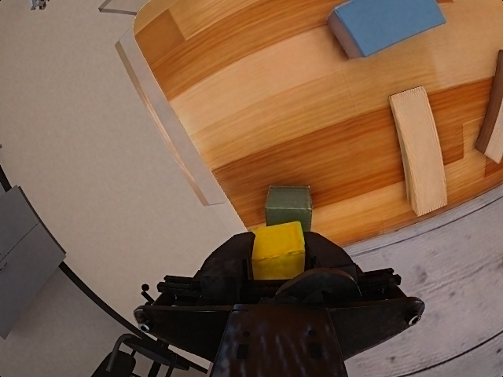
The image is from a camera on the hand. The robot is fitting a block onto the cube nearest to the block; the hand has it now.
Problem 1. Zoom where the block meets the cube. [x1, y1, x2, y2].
[200, 190, 330, 320]
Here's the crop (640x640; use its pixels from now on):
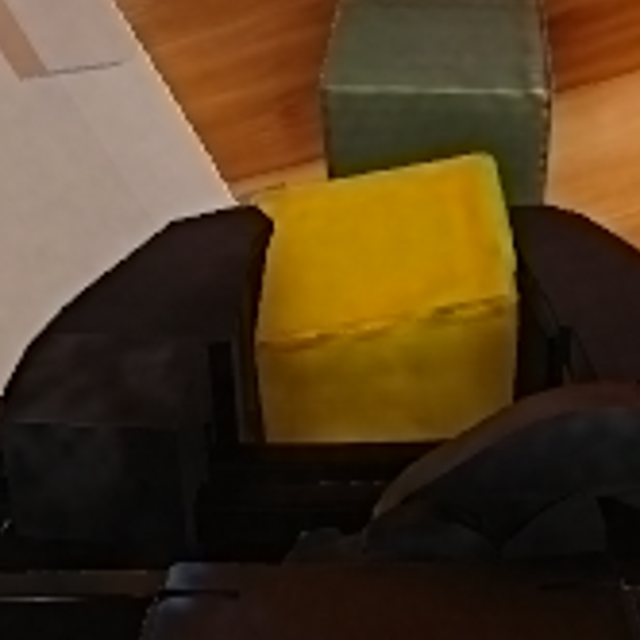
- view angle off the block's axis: 36°
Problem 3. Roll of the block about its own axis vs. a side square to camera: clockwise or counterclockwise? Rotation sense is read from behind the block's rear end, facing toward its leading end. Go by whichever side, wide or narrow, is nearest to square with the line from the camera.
counterclockwise
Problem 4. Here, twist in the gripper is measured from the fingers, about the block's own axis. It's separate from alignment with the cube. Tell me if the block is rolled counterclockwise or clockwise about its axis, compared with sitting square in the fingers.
counterclockwise
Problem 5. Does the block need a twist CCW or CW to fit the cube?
It needs a 9° twist CW.
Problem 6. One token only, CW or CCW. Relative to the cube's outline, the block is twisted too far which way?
CCW
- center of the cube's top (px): (435, 180)
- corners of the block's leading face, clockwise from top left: (249, 190), (491, 145), (521, 334), (303, 370)
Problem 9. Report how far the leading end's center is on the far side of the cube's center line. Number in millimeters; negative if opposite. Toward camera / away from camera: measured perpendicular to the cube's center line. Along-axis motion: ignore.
0.9
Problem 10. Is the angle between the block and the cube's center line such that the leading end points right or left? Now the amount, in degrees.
5° left
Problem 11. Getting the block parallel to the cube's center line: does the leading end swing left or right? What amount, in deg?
5° right
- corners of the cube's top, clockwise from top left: (316, 89), (554, 91), (541, 260), (330, 256)
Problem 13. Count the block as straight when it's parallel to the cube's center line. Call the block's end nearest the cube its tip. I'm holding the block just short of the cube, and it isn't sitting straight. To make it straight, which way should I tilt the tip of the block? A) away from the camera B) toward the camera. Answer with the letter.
B
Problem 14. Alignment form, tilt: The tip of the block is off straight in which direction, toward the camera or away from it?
The tip is off straight by 9° away from the camera.
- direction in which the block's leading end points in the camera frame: [0.08, -0.37, 0.93]
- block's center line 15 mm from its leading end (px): (395, 346)
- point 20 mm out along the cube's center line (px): (428, 289)
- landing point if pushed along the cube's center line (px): (400, 182)
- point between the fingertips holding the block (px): (386, 310)
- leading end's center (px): (392, 267)
